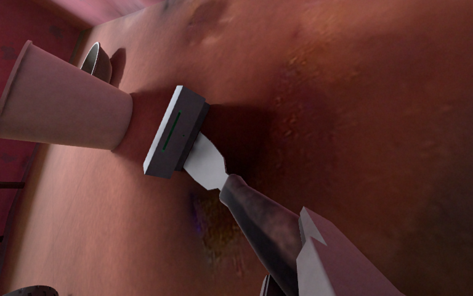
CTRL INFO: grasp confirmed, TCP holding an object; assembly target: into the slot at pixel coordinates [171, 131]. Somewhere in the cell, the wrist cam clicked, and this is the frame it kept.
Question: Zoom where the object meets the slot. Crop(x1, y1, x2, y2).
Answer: crop(110, 90, 290, 270)
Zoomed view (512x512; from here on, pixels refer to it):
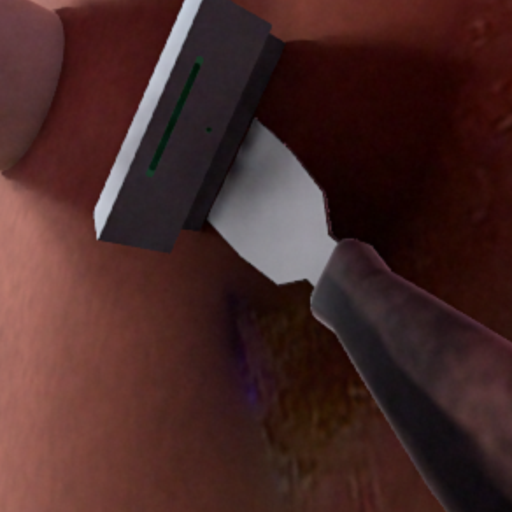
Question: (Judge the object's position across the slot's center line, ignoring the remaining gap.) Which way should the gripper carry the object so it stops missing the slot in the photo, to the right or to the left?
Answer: It should carry it to the left.
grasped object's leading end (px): [231, 168]
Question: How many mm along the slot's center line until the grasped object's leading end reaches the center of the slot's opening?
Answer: Can't tell exactly at this size: roughly 6 to 28 mm. A closer look would help.
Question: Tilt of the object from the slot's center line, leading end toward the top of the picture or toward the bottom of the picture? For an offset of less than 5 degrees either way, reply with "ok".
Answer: ok
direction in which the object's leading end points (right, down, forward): [-0.54, -0.31, 0.78]
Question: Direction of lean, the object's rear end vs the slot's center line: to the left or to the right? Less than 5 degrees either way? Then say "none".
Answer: none
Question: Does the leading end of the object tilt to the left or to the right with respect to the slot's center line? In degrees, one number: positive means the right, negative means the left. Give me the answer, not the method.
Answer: -1
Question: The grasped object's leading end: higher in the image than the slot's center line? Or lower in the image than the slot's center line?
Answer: lower
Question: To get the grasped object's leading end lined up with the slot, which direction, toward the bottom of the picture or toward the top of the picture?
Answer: up
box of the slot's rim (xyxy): [151, 62, 198, 170]
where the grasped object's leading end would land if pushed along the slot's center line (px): [218, 155]
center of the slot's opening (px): [174, 117]
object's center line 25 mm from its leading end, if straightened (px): [250, 189]
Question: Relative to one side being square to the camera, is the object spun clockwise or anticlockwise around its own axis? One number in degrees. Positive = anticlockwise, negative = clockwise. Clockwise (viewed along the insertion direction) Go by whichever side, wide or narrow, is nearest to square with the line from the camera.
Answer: +24
